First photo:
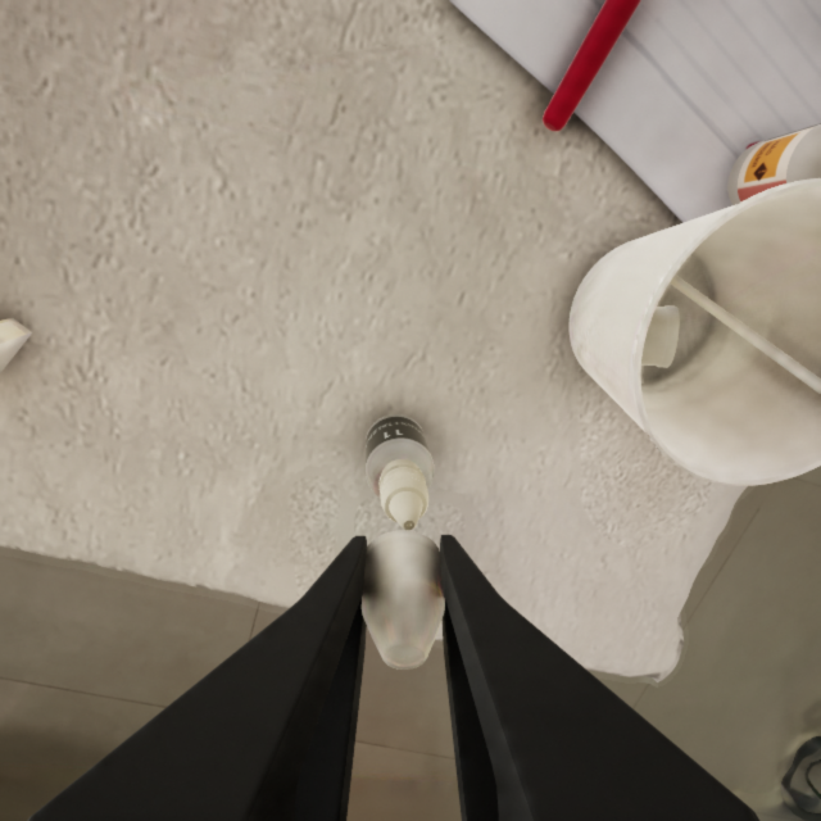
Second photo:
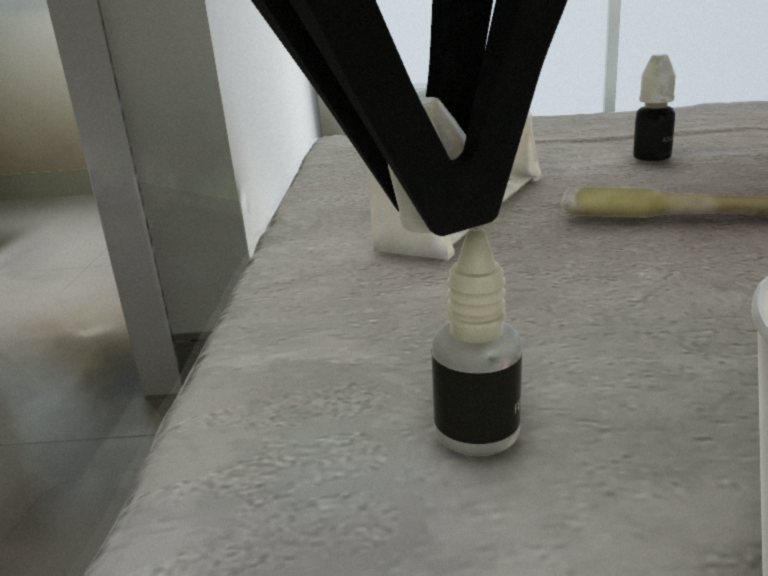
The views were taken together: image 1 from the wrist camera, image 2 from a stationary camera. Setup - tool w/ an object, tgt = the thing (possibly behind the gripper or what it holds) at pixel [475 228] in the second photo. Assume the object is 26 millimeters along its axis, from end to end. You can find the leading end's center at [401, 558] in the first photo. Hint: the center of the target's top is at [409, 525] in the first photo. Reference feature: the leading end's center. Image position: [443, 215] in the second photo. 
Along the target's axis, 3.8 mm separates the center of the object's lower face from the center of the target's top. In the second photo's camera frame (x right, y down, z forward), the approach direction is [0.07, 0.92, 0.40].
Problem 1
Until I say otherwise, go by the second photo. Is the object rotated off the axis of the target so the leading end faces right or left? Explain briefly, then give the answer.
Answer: Leading end at [443, 215]
10 mm back along its center line: [433, 173]
If it were straight, that would be at [441, 171]
The difference has a component of 7.8 px left
At about 4.58 px/mm, that's 7.8 / 4.58 = 1.7 mm
Its rear end leans asin(1.7 / 10) = 10° that way, so its leading end points right
Final answer: Right
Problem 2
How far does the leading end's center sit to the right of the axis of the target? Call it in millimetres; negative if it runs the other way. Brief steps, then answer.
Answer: Leading end at [443, 215], target at [475, 228]
Gap along the axis ≈ 3.8 mm
Pushed straight on, it lands at [443, 231]
Its miss has a component of 32.2 px left
Scale that way ≈ 4.43 px/mm
Offset = 32.2 / 4.43 = 7.3 mm
Final answer: -7.3
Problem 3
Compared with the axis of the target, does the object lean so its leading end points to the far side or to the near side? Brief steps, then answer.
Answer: If it were straight, the object would be seen about 72° from end-on
It's seen about 70° from end-on
Its rear end leans 72 - 70 = 2° to the near side, so its leading end points to the far side
Final answer: Far side
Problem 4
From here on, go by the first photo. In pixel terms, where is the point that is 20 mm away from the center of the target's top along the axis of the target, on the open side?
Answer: [414, 578]
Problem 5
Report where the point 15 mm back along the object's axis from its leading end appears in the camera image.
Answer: [403, 610]
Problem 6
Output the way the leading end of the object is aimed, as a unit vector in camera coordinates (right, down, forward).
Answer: [-0.04, -0.48, 0.88]
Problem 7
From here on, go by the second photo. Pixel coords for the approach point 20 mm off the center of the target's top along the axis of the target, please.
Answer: [474, 140]
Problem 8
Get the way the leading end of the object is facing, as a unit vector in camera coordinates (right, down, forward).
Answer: [0.24, 0.88, 0.42]
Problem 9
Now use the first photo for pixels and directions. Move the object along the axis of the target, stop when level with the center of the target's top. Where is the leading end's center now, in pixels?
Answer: [401, 549]
